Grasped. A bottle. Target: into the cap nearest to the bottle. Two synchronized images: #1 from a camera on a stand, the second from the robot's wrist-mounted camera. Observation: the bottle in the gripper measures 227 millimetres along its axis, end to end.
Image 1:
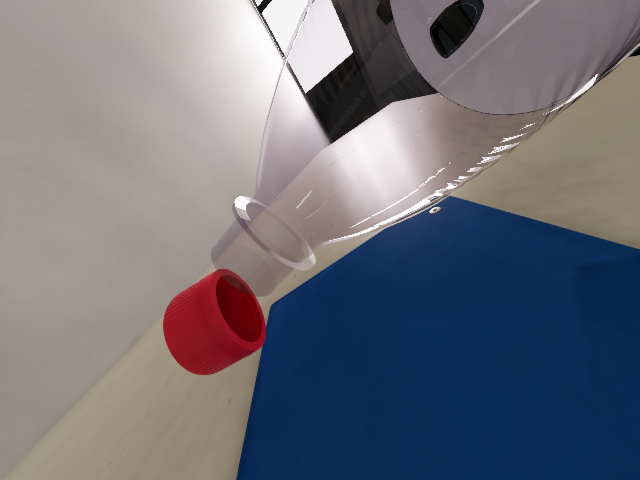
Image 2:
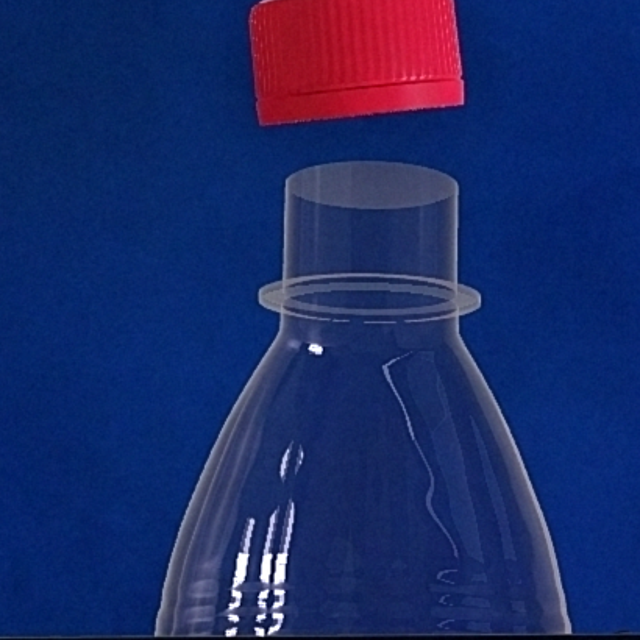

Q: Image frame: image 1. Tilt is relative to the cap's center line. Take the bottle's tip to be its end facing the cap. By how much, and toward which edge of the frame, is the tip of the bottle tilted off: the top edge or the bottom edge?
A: 15° toward the bottom edge

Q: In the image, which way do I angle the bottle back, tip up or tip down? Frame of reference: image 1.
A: Tip up

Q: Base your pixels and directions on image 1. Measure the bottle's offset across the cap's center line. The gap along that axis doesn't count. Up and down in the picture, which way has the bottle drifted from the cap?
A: Up

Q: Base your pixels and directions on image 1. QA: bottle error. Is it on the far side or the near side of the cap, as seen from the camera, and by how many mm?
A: Near side, 4.2 mm

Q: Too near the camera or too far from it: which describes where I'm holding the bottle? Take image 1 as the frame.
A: Too near the camera.

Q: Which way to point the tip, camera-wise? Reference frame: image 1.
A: Toward the camera.
